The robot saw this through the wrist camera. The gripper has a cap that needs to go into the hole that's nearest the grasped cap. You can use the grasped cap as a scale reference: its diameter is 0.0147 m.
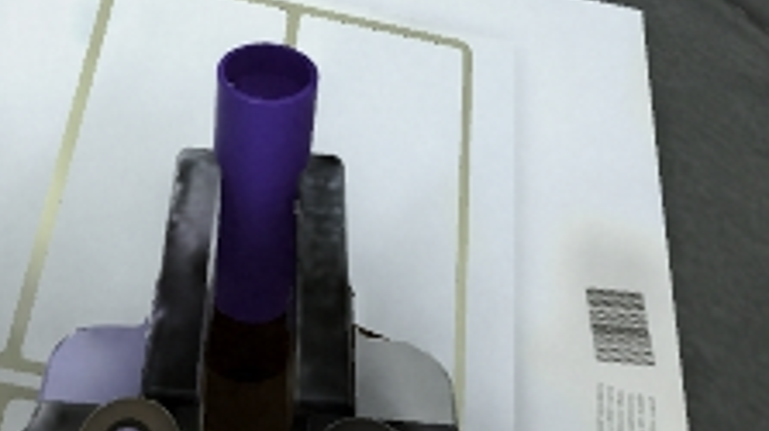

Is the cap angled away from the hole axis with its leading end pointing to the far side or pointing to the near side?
Far side

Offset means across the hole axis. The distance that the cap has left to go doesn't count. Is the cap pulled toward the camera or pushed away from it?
pushed
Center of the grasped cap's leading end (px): [251, 286]
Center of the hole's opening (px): [248, 341]
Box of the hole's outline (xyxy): [197, 305, 298, 382]
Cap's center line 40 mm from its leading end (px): [266, 93]
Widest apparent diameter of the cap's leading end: 89 px
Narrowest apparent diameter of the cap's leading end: 71 px
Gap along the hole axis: 3.8 mm
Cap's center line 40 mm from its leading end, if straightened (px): [250, 72]
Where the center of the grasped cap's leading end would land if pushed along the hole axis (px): [251, 304]
